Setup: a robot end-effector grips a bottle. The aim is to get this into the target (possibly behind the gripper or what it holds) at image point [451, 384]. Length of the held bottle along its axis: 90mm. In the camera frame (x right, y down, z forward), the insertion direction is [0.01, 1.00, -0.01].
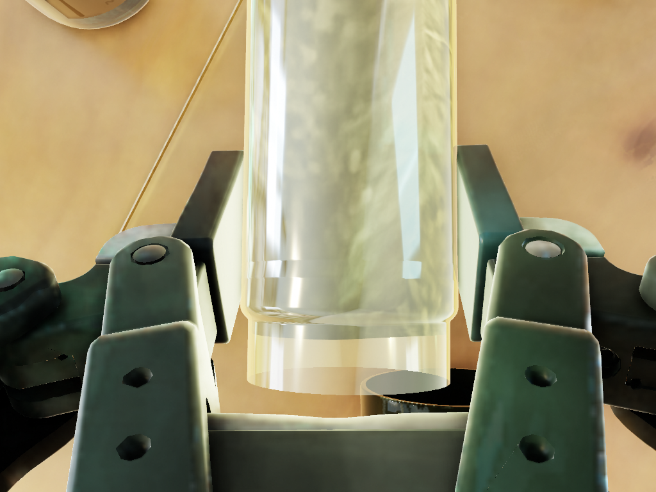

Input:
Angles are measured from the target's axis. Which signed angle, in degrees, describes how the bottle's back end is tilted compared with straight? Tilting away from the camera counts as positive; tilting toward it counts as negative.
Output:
+3.9°
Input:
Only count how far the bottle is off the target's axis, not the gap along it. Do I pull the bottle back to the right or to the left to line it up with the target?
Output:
right
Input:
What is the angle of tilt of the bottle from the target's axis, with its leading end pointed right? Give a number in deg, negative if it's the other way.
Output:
-0.6
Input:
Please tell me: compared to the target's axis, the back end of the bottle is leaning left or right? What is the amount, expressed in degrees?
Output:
right, 0.6°
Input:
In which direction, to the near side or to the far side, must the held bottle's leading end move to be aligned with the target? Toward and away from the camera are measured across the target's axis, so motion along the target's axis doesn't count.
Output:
far side
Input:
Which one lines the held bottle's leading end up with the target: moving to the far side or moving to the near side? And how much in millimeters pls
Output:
far side, 29.7 mm
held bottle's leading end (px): (348, 378)
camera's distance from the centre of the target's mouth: 15.8 cm
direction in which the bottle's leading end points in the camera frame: [-0.01, 1.00, -0.07]
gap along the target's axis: 7.0 mm
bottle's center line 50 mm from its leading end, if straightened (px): (345, 127)
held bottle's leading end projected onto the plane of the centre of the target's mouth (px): (348, 414)
